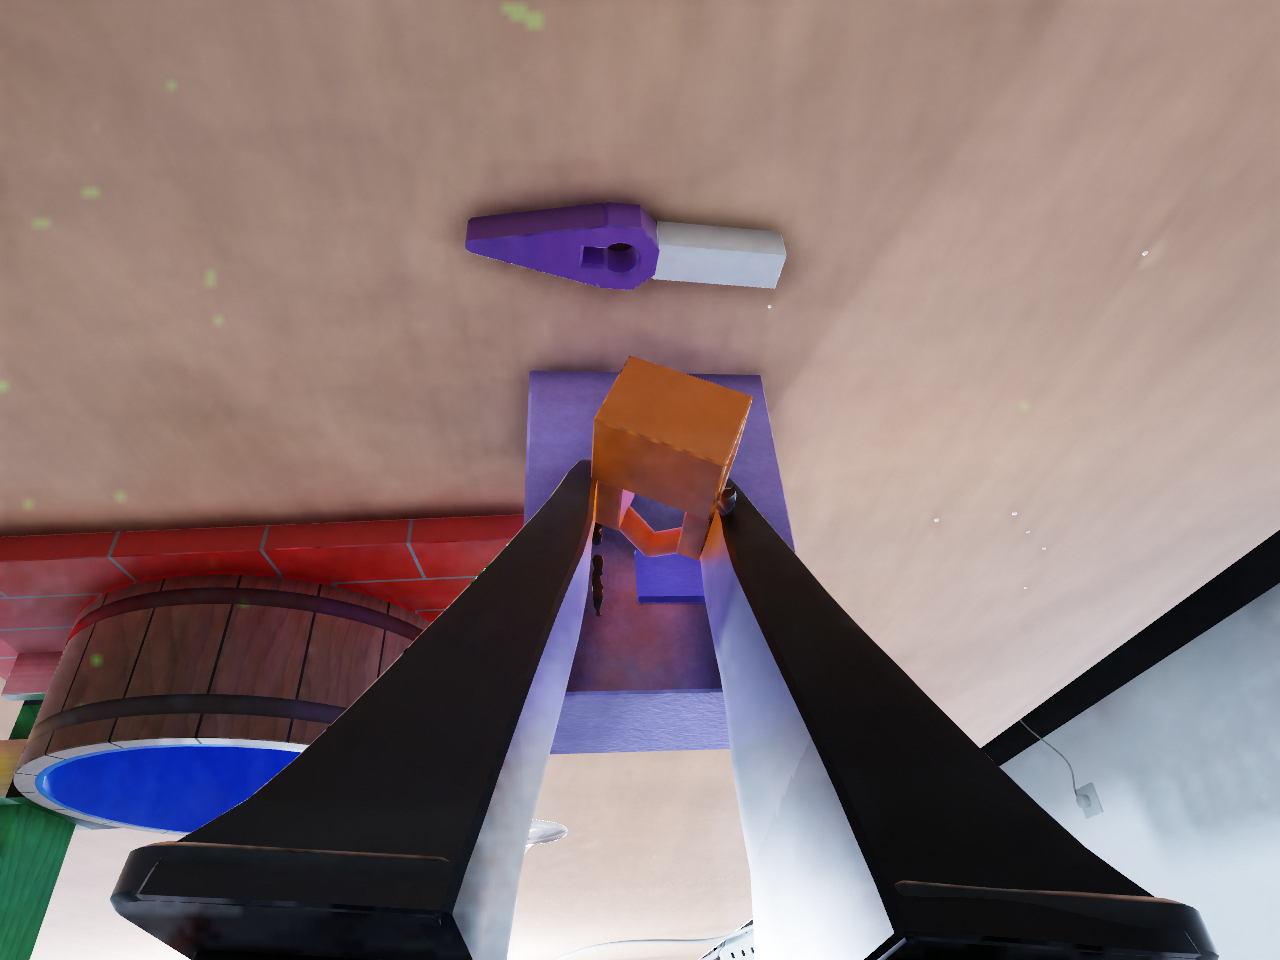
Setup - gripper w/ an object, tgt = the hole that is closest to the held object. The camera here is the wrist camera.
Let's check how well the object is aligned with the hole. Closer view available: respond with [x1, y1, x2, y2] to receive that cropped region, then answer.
[520, 350, 860, 690]
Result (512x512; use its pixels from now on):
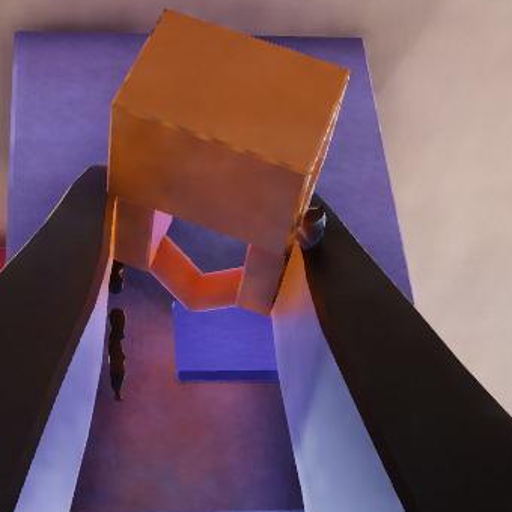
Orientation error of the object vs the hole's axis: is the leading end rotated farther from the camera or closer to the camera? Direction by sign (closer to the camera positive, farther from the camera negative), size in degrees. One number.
0
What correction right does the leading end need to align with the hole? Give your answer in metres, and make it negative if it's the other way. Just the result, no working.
0.0094
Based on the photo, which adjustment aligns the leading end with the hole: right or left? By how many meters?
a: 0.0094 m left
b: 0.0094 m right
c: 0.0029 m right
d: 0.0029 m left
b
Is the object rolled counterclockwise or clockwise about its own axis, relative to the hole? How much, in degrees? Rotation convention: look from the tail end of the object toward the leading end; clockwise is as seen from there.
clockwise, 24°
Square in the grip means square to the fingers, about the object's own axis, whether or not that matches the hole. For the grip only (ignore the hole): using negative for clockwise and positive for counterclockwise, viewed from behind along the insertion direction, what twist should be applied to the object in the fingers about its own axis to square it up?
19°
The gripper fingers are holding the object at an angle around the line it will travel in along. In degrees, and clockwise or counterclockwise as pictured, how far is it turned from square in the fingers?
19 degrees, clockwise
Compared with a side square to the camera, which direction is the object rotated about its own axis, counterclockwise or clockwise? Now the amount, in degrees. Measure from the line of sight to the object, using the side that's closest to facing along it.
clockwise, 12°
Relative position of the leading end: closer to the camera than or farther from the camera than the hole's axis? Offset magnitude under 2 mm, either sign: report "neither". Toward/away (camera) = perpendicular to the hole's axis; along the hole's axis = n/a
neither
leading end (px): (195, 301)
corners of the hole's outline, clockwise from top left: (172, 300), (348, 300), (361, 379), (176, 381)
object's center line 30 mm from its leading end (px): (222, 149)
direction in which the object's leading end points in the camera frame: [-0.08, 0.58, 0.81]
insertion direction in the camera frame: [-0.09, 0.58, 0.81]
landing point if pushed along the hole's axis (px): (192, 318)
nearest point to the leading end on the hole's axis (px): (270, 322)
